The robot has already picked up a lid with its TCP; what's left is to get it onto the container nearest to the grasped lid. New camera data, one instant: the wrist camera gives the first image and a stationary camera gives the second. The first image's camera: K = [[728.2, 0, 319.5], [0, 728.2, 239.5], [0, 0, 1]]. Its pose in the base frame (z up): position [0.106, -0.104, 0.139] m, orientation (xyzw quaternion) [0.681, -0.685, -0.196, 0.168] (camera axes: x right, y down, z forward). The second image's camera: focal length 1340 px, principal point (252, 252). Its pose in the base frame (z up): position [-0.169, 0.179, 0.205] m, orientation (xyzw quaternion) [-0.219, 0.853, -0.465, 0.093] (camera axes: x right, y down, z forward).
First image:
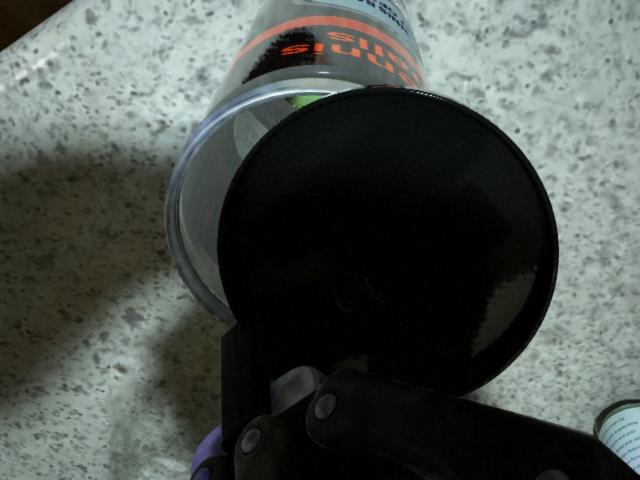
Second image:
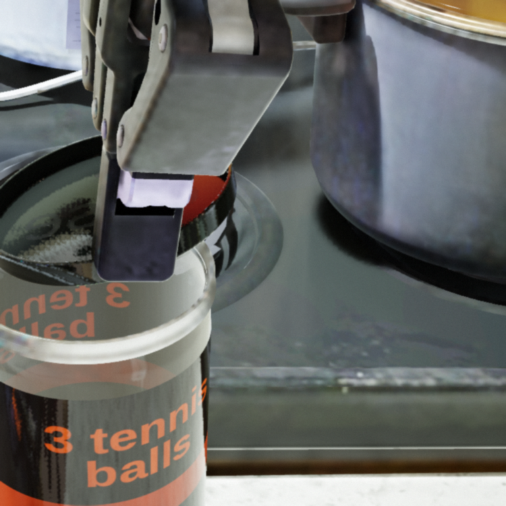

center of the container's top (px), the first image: (314, 236)
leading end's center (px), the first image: (384, 249)
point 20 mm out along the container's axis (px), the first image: (310, 280)
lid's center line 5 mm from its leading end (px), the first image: (382, 256)
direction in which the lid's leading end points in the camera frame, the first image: [0.14, -0.29, 0.95]
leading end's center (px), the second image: (113, 213)
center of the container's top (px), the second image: (87, 266)
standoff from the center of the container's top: 0.0091 m
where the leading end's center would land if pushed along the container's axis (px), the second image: (113, 238)
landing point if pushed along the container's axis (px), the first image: (382, 231)

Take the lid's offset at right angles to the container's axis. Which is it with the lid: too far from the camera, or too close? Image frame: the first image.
Too close to the camera, 1.6 mm.

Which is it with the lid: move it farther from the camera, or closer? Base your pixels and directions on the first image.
Move it farther from the camera, 1.6 mm.

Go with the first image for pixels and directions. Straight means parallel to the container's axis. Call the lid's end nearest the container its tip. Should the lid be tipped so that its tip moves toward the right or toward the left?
Its tip should move toward the left.

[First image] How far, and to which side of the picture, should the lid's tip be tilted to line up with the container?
6° to the left

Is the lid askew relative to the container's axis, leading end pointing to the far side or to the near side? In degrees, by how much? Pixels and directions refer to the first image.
far side, 13°
